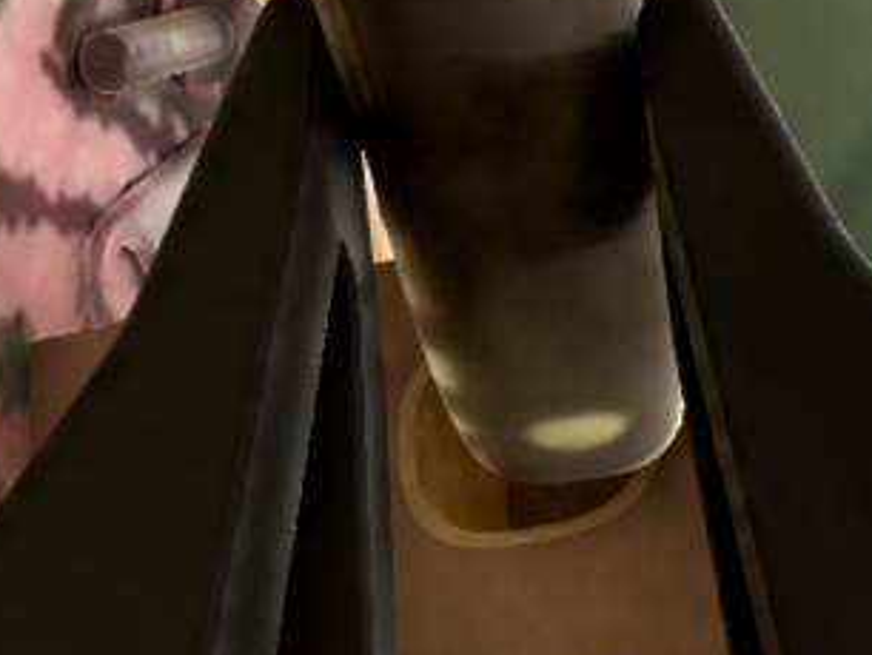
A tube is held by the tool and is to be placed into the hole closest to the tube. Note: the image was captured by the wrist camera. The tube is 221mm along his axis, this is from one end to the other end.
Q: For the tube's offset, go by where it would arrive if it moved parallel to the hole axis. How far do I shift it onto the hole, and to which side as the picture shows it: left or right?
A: 4.9 mm to the left

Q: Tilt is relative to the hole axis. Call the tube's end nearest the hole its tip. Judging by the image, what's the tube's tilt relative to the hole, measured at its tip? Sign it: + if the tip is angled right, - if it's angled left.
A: -15.2°

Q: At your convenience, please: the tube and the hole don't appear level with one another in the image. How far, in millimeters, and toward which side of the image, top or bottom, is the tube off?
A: Toward the top, 1.2 mm

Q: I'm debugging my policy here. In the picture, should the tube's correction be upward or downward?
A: Downward
